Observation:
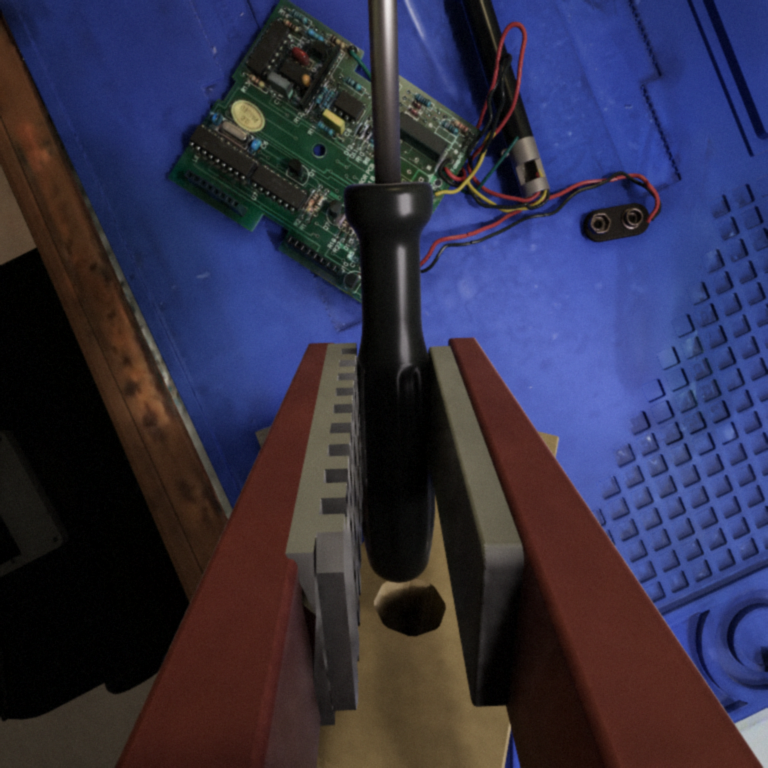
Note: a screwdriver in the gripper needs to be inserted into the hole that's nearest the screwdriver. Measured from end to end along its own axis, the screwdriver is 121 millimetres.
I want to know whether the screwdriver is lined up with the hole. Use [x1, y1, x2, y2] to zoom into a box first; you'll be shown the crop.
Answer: [150, 250, 580, 680]
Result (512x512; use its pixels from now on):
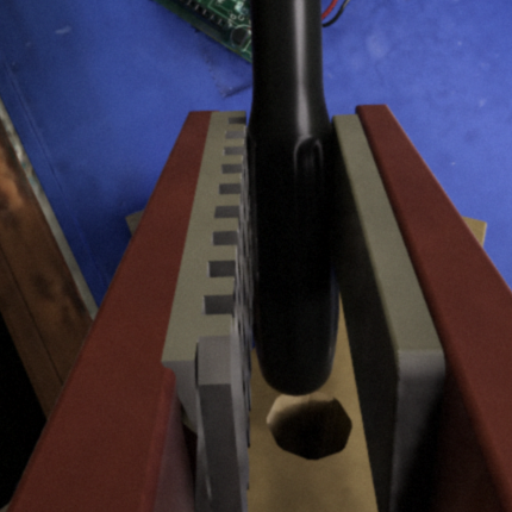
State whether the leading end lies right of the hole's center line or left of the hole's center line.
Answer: Left
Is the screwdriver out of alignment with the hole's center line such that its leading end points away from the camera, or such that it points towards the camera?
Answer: Towards
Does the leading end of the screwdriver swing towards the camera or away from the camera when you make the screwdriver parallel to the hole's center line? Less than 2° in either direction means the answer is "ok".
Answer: Away
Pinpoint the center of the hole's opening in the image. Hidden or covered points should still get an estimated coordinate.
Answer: [309, 422]
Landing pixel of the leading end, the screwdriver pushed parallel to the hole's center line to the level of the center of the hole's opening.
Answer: [289, 435]
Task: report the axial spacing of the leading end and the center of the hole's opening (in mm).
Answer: 11.7 mm
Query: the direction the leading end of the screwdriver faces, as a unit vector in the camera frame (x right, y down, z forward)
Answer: [0.03, 0.92, 0.39]
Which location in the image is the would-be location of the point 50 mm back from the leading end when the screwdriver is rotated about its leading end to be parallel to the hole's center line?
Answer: [340, 18]
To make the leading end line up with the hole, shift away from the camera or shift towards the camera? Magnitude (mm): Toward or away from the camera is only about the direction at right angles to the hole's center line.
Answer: Away, 3.0 mm
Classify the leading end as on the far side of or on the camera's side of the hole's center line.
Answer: Camera's side
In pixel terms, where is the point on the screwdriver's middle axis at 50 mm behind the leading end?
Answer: [286, 10]
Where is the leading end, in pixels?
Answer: [296, 377]
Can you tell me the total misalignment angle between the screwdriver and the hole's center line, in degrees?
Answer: 7.4°
